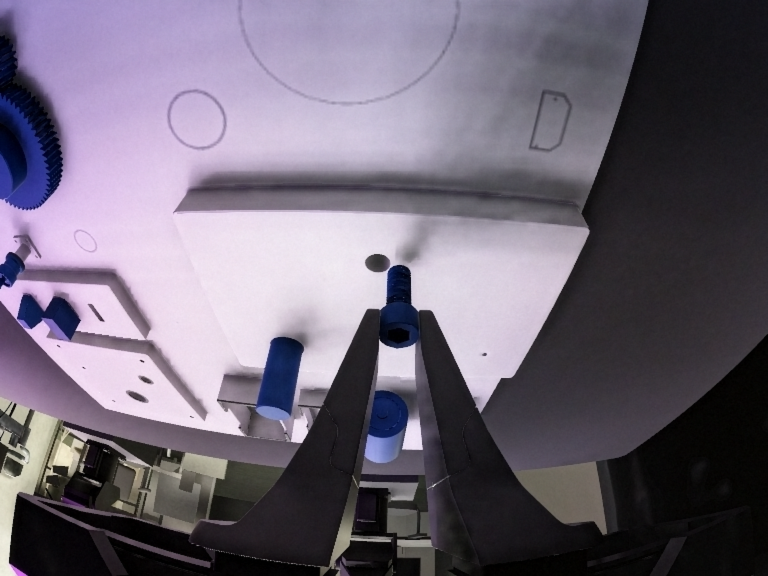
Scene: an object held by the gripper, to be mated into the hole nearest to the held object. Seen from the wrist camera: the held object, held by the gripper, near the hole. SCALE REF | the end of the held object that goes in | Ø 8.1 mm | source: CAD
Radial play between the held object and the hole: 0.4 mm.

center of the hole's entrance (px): (377, 263)
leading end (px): (399, 272)
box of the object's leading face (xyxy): [387, 263, 410, 281]
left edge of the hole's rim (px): (365, 263)
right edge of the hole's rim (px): (390, 264)
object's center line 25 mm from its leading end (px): (398, 327)
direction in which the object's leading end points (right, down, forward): [0.03, -0.69, 0.73]
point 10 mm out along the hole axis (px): (376, 283)
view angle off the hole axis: 44.1 degrees
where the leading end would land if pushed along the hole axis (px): (399, 263)
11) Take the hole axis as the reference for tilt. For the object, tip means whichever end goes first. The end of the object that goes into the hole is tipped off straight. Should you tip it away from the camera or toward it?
toward
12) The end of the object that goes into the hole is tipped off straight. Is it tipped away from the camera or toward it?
away
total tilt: 4.4 degrees
